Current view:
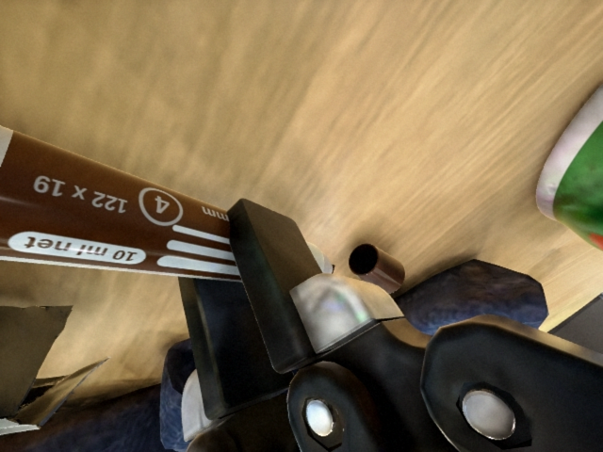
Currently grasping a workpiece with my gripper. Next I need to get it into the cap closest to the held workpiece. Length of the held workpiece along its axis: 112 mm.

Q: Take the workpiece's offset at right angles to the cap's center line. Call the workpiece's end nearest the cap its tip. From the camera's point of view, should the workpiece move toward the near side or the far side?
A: Toward the near side.
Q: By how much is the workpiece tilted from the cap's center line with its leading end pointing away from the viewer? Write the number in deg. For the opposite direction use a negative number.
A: 12
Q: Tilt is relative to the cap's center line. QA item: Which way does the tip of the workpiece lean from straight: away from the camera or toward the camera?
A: The tip leans 12° away from the camera.
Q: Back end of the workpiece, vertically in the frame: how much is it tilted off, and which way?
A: 7°, down
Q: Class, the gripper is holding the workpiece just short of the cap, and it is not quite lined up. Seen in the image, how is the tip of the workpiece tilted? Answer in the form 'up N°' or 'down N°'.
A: up 7°
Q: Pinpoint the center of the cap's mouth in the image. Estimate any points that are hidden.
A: (363, 259)
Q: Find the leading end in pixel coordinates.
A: (333, 269)
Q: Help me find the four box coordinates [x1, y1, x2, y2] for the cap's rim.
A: [349, 244, 377, 274]
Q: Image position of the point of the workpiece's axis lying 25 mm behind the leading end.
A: (299, 261)
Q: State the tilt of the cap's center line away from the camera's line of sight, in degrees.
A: 37
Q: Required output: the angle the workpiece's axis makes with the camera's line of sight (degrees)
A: 30
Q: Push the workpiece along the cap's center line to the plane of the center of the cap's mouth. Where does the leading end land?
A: (346, 277)
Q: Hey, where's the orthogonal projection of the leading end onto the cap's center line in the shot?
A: (350, 250)
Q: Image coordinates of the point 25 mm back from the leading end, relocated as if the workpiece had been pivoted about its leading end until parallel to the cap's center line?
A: (294, 247)
